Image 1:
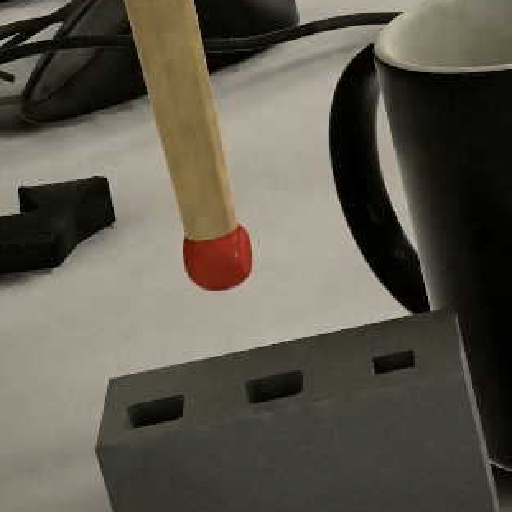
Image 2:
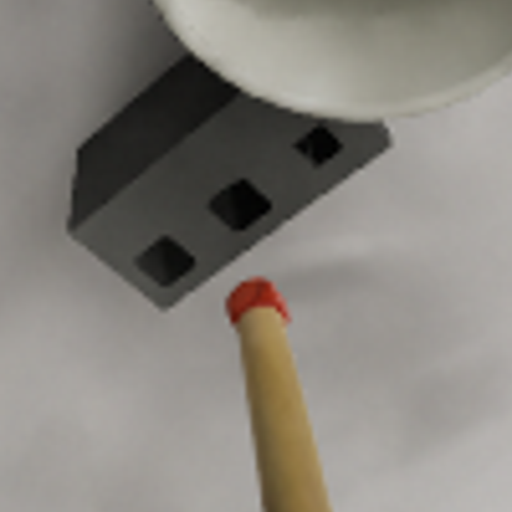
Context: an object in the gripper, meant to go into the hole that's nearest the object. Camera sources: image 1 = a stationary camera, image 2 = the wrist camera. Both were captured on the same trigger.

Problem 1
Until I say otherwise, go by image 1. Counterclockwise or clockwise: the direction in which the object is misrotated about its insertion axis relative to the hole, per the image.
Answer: clockwise

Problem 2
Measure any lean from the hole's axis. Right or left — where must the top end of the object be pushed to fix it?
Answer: It must be pushed to the left.

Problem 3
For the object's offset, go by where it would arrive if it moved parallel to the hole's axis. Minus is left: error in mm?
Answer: -4.4 mm

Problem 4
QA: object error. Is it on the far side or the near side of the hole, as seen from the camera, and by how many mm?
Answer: Near side, 6.4 mm

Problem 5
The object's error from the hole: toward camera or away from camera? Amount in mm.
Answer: Toward camera, 6.4 mm.

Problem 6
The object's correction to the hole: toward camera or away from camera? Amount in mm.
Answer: Away from camera, 6.4 mm.

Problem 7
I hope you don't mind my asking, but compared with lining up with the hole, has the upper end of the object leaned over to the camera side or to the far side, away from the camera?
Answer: Camera side

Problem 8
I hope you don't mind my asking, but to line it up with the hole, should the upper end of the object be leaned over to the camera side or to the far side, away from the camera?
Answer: Far side

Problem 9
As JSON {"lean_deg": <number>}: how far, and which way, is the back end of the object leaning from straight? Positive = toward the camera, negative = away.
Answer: {"lean_deg": 3}
